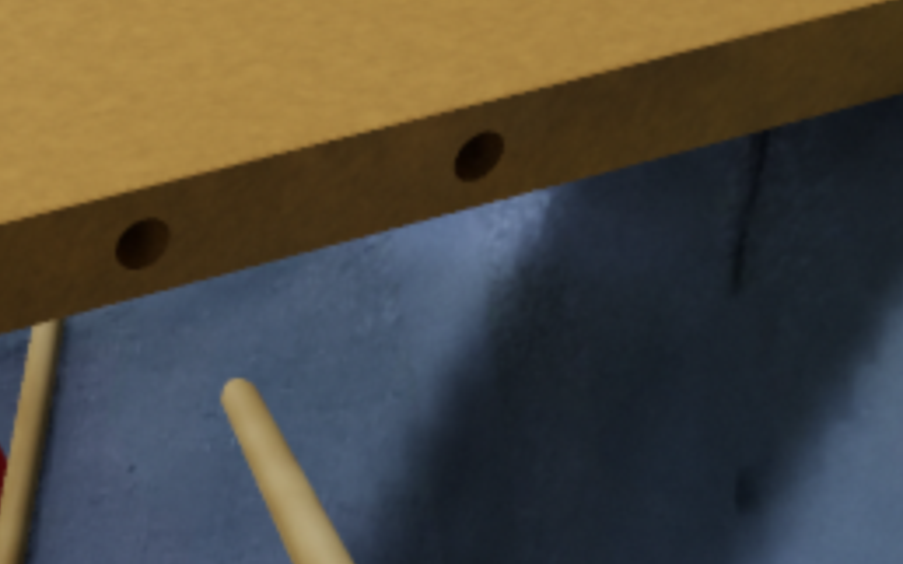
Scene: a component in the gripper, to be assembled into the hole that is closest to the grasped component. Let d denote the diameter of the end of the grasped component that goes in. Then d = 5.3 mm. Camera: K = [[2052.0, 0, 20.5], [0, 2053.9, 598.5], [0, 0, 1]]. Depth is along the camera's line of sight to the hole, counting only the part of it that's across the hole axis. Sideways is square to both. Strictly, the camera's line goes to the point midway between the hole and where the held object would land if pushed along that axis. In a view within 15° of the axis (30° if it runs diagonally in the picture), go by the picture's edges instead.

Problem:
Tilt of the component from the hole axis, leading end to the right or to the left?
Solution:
Right
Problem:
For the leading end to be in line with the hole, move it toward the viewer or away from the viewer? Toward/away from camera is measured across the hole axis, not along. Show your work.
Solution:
Leading end at [236, 389], hole at [142, 244]
Gap along the axis ≈ 30.8 mm
Pushed straight in, it lands at [111, 229]
Its miss has a component of 31.1 px toward the viewer
Scale that way ≈ 6.22 px/mm
Offset = 31.1 / 6.22 = 5.0 mm
Answer: Away
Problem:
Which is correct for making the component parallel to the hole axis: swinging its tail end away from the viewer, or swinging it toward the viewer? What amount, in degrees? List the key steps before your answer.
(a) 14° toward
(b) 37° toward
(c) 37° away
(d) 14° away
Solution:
If it were straight, the component would be seen about 49° from end-on
It's seen about 35° from end-on
Its tail end leans 49 - 35 = 14° toward the viewer, so its leading end points away from the viewer
Answer: d
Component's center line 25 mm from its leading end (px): [302, 523]
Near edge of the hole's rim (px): [129, 226]
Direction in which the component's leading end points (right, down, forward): [-0.17, -0.59, 0.79]
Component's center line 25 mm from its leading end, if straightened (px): [354, 543]
